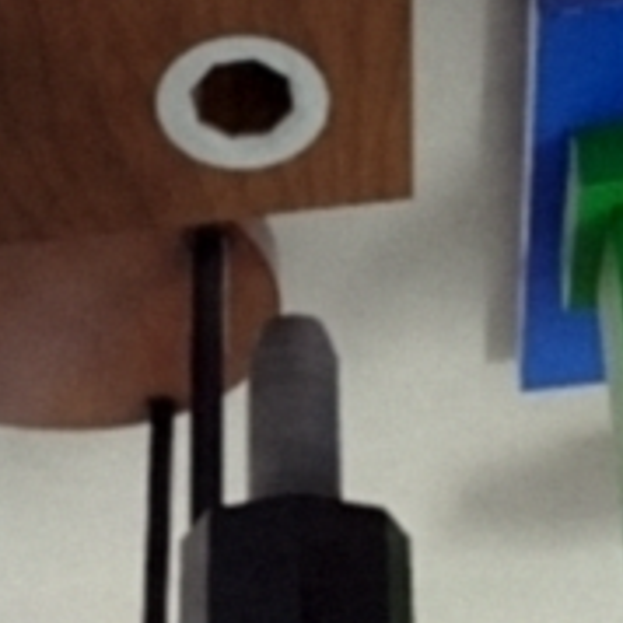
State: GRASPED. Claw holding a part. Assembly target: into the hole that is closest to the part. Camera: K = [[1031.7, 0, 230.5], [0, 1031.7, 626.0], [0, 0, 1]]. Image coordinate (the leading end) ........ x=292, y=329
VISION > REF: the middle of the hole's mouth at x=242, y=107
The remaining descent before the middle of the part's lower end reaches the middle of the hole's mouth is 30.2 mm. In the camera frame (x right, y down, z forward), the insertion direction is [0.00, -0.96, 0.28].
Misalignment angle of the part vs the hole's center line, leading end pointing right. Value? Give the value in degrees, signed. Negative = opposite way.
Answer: 0

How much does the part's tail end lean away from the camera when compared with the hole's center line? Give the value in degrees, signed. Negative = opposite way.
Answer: 1

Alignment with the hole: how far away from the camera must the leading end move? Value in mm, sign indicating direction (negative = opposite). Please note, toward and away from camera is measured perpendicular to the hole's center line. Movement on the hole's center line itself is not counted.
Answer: 0

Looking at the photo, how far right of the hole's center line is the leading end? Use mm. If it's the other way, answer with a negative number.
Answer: 5
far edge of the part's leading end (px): x=291, y=349
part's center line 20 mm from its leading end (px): x=294, y=500
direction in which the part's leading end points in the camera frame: [0.01, -0.96, 0.27]
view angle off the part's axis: 59°
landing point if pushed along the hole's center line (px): x=288, y=103
